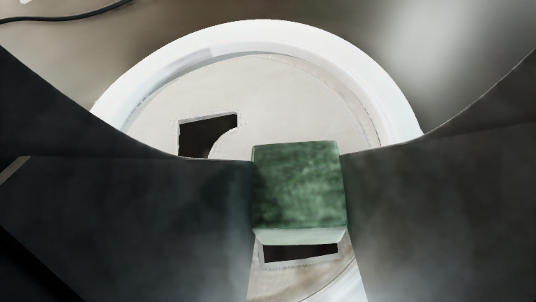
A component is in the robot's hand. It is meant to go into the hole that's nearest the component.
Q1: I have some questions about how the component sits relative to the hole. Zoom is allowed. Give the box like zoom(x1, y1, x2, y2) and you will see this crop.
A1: zoom(190, 120, 370, 300)
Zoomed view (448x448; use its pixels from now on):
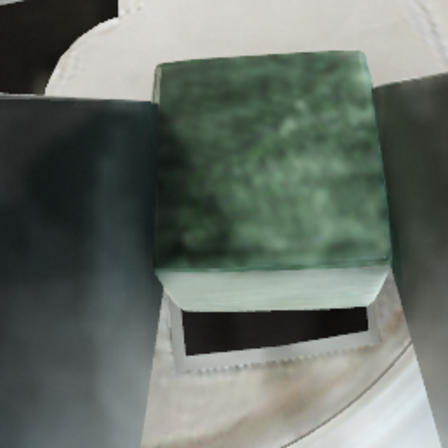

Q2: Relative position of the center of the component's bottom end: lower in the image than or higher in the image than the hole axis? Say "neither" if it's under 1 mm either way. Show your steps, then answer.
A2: Lower end at (270, 218), hole at (262, 259)
Gap along the axis ≈ 16.9 mm
Pushed straight in, it lands at (271, 242)
Its miss has a component of 17.3 px toward the top of the picture
Scale that way ≈ 5.52 px/mm
Offset = 17.3 / 5.52 = 3.1 mm
So: Higher

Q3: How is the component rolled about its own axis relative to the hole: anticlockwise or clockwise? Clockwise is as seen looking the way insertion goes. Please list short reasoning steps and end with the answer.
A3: Across its lower end, its midline runs from (179, 221) to (363, 214)
Matched to the hole, that would run from (180, 233) to (361, 202)
So it's rolled about 8° clockwise
So: Clockwise

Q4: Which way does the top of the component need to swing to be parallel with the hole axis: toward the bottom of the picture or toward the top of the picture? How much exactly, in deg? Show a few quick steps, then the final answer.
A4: Lower end at (270, 218)
20 mm back along its center line: (265, 177)
If it were straight, that would be at (268, 180)
The difference has a component of 3.2 px toward the top of the picture
At about 6.96 px/mm, that's 3.2 / 6.96 = 0.5 mm
Its top leans asin(0.5 / 20) = 1° that way, so its lower end points toward the bottom of the picture
So: Down, 1 deg

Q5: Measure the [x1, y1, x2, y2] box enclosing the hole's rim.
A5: [152, 153, 386, 377]

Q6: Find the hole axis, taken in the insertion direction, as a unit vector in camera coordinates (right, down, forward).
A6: [0.11, 0.43, 0.90]

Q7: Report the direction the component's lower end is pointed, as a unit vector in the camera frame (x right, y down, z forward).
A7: [0.12, 0.45, 0.88]
